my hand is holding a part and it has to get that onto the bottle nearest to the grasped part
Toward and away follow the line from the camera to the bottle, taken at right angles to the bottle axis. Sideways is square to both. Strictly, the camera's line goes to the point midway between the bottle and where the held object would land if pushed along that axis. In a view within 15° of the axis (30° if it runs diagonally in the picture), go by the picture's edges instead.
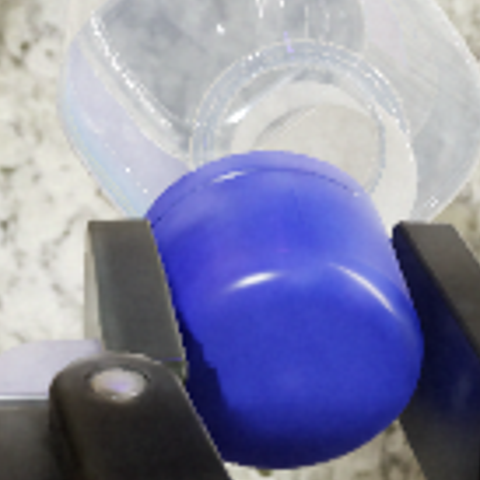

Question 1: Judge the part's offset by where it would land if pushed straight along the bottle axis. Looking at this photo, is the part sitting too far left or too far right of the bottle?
It's sitting too far left.

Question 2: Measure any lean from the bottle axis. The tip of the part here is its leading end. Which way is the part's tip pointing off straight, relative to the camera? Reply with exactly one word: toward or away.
toward
